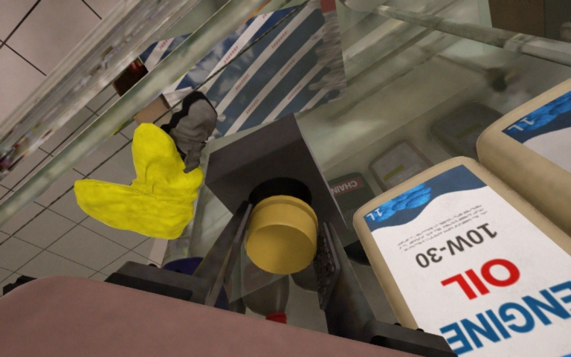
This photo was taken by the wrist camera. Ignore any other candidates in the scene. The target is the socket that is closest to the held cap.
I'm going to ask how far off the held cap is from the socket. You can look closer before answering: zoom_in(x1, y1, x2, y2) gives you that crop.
zoom_in(230, 160, 350, 280)
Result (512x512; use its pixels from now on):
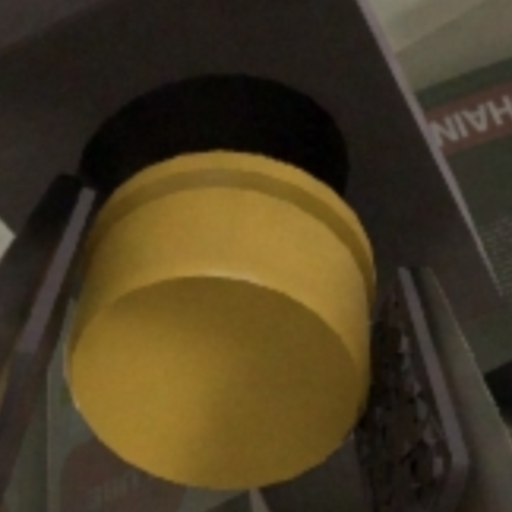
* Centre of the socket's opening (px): [213, 184]
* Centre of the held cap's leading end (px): [228, 273]
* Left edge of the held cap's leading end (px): [88, 280]
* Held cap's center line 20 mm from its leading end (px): [217, 364]
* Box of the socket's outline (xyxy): [74, 74, 349, 279]
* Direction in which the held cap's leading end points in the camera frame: [0.08, -0.49, 0.87]
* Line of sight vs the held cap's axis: 40°
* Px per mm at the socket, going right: 5.8
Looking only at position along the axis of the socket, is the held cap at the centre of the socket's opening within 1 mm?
No
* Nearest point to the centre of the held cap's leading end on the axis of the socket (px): [228, 271]
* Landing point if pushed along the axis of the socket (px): [214, 185]
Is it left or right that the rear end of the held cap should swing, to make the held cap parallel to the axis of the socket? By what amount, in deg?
Right, 11°
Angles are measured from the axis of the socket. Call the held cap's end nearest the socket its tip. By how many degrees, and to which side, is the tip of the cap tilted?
11° to the right
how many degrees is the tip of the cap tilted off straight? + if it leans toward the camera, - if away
-10°
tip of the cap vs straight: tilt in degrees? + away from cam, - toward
+10°
